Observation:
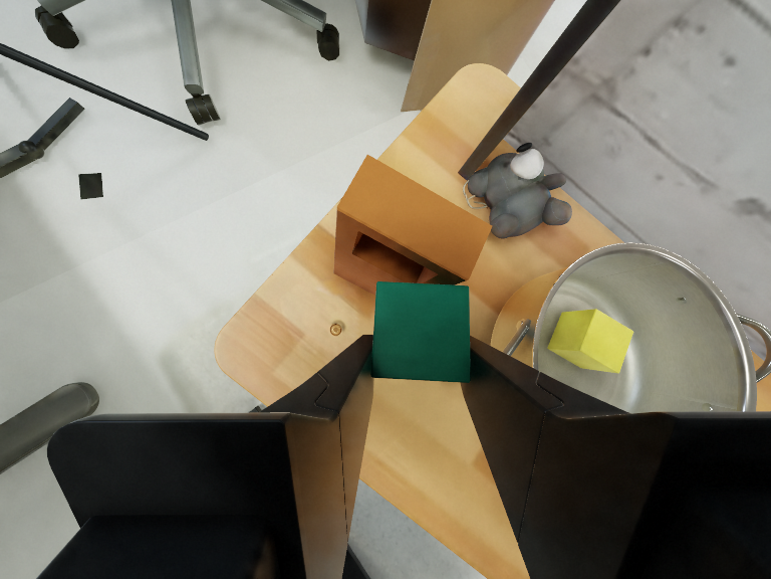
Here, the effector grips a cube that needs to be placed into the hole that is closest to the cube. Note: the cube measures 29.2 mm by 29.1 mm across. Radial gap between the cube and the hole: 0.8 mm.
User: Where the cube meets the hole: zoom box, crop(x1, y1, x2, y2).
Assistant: crop(290, 130, 590, 430)
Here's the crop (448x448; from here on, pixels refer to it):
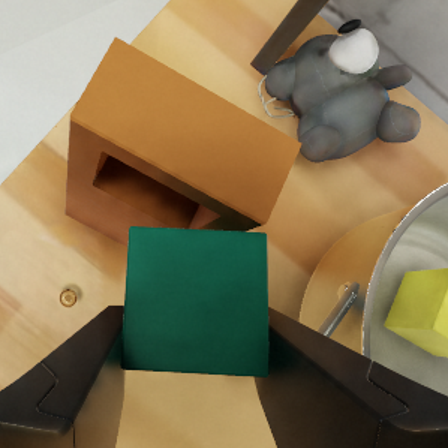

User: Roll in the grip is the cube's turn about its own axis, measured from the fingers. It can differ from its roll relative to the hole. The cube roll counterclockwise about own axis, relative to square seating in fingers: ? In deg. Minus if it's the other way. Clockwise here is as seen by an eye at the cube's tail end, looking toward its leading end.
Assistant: 0

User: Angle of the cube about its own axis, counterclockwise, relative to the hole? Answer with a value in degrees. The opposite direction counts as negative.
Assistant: 12

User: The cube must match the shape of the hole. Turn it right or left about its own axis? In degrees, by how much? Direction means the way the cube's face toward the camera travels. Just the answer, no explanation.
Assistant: Right, 12 degrees

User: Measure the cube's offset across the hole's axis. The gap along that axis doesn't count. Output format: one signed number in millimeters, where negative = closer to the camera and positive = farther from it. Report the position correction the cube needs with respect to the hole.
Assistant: 5

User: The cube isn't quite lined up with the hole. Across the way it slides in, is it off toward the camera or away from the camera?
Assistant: toward

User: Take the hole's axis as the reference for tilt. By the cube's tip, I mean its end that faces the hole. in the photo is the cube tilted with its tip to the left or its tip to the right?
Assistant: left

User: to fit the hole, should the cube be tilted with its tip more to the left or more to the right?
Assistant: right

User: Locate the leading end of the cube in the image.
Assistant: [191, 244]

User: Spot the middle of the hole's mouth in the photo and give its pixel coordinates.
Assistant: [149, 198]

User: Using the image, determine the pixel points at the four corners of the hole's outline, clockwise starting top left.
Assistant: [101, 150], [221, 216], [185, 235], [92, 185]

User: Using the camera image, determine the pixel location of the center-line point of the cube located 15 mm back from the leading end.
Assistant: [189, 306]

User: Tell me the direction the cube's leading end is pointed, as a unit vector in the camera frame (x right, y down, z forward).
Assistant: [0.05, -0.97, 0.24]

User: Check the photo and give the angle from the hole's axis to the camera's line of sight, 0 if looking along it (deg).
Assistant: 74 degrees

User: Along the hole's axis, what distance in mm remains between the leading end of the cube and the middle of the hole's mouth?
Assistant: 7 mm

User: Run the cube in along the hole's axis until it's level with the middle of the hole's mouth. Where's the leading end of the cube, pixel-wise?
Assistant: [203, 218]

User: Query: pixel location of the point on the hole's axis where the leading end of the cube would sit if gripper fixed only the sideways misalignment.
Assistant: [137, 222]

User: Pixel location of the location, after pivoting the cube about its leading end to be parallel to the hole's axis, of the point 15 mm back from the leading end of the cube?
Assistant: [164, 300]
